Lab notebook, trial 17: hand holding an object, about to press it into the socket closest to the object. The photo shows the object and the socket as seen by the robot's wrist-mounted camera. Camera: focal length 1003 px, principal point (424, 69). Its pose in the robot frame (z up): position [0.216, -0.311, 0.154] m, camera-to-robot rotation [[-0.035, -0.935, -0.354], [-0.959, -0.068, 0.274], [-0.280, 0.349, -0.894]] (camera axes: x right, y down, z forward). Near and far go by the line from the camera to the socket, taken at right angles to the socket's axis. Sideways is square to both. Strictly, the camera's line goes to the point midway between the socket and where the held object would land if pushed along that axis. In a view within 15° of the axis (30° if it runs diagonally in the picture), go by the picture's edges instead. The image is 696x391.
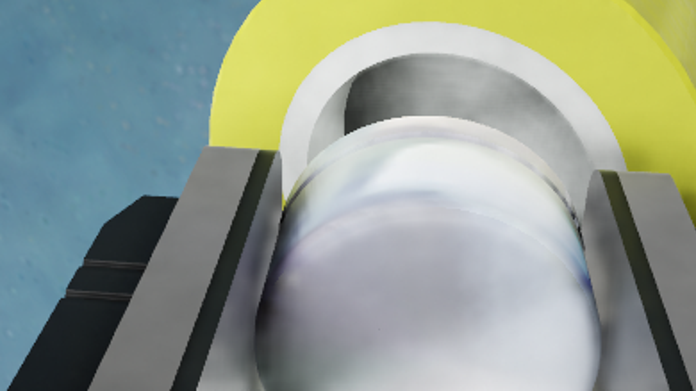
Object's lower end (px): (429, 242)
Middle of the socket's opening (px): (446, 190)
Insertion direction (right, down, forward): [0.28, -0.35, 0.89]
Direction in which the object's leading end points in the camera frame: [0.02, -0.36, 0.93]
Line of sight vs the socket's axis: 32°
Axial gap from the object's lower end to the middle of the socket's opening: 5.8 mm
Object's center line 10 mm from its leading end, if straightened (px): (400, 295)
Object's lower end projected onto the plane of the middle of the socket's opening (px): (444, 215)
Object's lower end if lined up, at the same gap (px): (432, 216)

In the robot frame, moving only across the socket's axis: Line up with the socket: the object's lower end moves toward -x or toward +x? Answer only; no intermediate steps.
+x

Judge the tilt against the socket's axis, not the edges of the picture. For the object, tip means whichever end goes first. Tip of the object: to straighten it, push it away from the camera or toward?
Toward

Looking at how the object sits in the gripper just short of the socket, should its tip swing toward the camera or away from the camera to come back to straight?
Its tip should swing 7° toward the camera.

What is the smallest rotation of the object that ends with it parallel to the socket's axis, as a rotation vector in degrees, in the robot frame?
[-15, 0, 0]

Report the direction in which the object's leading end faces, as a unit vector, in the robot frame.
[0.00, 0.26, -0.96]

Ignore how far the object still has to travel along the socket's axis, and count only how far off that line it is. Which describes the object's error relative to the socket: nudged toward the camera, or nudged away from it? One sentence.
It's nudged away from the camera.

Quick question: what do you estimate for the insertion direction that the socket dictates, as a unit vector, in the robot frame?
[0.00, 0.00, -1.00]

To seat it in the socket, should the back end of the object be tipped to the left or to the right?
left
